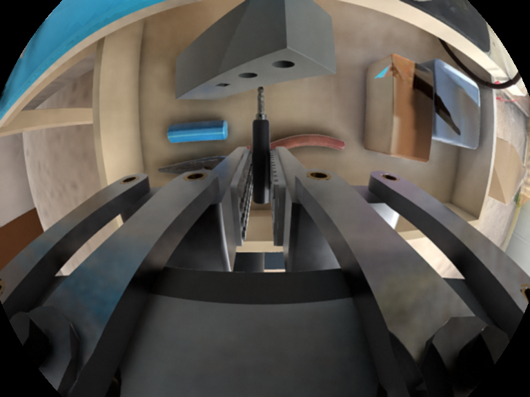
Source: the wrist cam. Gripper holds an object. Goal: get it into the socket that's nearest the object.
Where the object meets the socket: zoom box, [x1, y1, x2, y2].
[200, 50, 300, 150]
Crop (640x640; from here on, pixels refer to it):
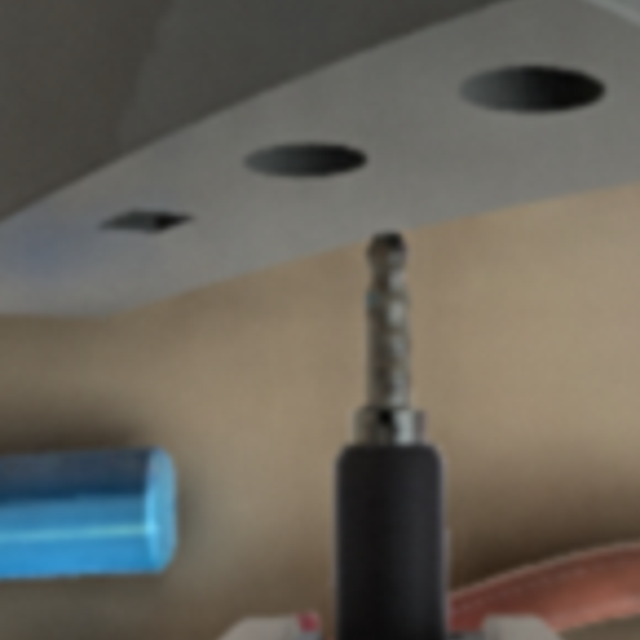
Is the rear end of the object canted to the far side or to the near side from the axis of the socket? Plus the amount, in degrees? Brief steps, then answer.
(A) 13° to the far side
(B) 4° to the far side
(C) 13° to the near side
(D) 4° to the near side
If it were straight, the object would be seen about 77° from end-on
It's seen about 81° from end-on
Its rear end leans 81 - 77 = 4° to the far side, so its leading end points to the near side
Final answer: B
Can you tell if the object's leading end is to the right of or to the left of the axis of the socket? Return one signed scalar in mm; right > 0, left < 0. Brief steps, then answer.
Leading end at (387, 232), socket at (305, 161)
Gap along the axis ≈ 5.8 mm
Pushed straight in, it lands at (386, 164)
Its miss has a component of 81.0 px right
Scale that way ≈ 13.03 px/mm
Offset = 81.0 / 13.03 = 6.2 mm
Final answer: +6.2
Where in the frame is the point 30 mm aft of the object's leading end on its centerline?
(390, 602)
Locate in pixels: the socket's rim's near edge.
(303, 143)
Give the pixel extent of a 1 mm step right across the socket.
13.1
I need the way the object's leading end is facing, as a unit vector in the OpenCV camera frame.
[-0.01, -0.92, -0.40]
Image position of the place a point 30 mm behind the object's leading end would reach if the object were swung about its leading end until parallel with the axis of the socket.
(392, 605)
